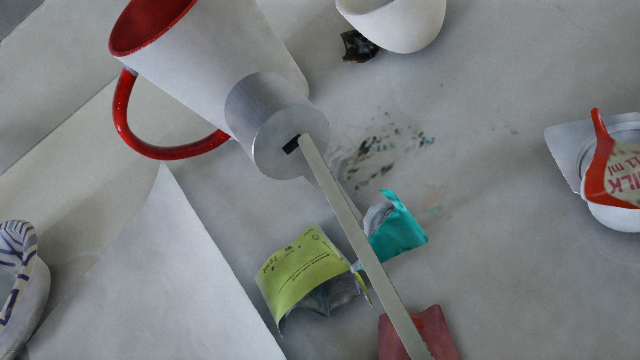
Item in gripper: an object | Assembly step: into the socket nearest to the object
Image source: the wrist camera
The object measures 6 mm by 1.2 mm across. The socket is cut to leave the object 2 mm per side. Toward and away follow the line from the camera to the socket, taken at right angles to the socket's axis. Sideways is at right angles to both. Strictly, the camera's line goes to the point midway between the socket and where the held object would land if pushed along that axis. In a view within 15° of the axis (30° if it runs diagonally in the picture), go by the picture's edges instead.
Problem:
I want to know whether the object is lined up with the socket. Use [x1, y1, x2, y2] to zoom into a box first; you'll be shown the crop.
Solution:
[230, 90, 350, 210]
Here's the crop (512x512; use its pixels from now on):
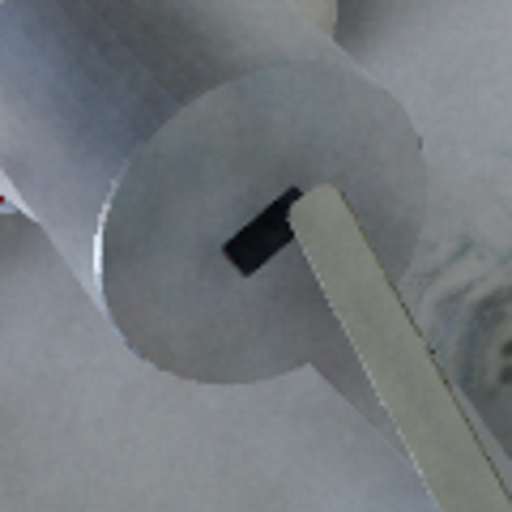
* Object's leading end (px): (309, 195)
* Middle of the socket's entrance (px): (269, 232)
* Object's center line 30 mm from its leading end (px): (433, 425)
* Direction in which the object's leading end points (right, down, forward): [-0.39, -0.74, 0.55]
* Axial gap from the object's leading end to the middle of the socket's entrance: 2.7 mm
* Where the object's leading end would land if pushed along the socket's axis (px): (297, 182)
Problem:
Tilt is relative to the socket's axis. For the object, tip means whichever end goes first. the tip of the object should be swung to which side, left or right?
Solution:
left
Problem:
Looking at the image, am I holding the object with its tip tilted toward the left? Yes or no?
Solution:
No
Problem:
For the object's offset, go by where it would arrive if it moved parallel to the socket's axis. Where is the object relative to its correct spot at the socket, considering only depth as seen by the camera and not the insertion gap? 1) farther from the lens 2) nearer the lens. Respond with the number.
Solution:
2
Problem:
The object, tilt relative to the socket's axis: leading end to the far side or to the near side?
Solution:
Near side
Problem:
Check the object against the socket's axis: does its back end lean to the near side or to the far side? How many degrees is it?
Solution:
Far side, 12°
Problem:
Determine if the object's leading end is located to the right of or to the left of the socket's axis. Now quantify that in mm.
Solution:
Right, 5.4 mm
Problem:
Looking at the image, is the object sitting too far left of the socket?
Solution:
No
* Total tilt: 16°
